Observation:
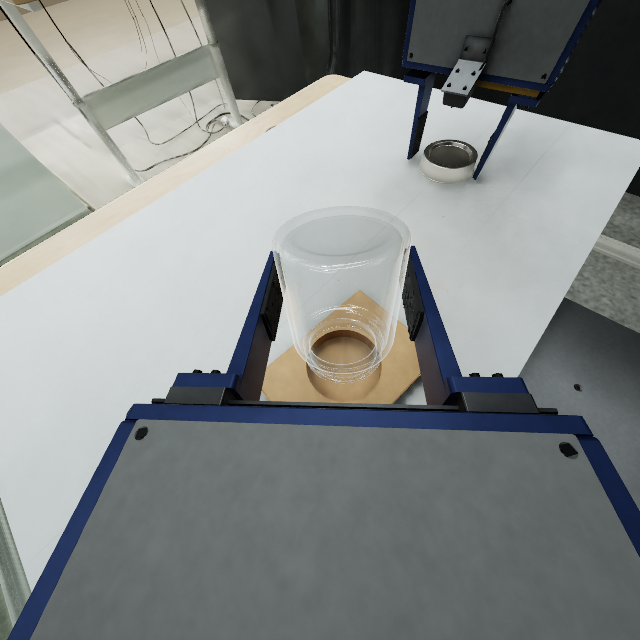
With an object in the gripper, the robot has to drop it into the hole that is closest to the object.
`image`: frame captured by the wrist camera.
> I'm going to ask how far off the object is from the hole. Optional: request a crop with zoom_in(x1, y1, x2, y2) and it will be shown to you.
zoom_in(210, 210, 480, 480)
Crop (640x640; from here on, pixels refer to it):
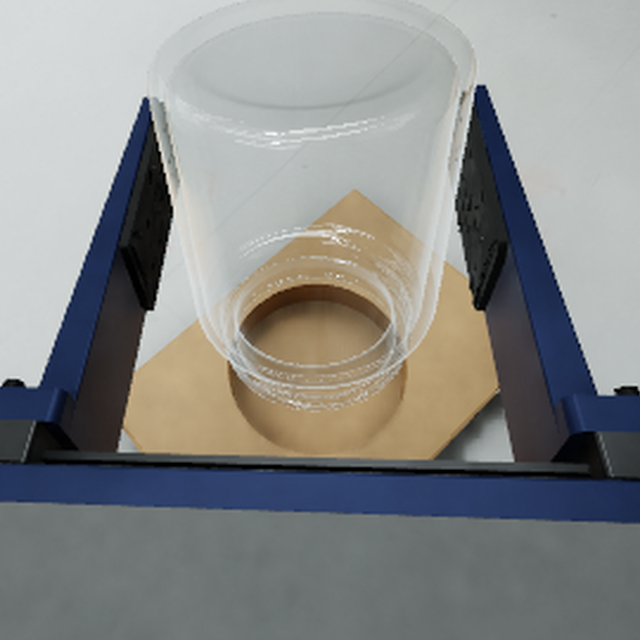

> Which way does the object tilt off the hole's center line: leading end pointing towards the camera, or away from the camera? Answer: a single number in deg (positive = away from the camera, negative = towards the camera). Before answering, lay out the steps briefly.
Leading end at [315, 335]
50 mm back along its center line: [312, 223]
If it were straight, that would be at [313, 267]
The difference has a component of 48.4 px away from the camera
At about 3.11 px/mm, that's 48.4 / 3.11 = 15.6 mm
Its top leans asin(15.6 / 50) = 18° that way, so its leading end points towards the camera
Final answer: -18

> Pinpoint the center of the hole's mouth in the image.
[316, 363]

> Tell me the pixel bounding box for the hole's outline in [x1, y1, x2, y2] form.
[228, 283, 407, 455]

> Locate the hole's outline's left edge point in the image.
[228, 363]

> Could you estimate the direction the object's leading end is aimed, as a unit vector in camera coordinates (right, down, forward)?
[0.07, 0.73, 0.68]

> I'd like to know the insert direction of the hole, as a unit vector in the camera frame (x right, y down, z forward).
[0.08, 0.48, 0.87]

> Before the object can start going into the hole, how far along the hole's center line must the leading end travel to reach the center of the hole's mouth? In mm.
Can't tell exactly from this far: probably 16 to 40 mm. A closer look would help.

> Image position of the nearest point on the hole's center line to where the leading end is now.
[316, 343]

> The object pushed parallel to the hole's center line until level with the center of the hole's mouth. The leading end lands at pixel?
[315, 355]

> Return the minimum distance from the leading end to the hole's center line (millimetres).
3.0 mm
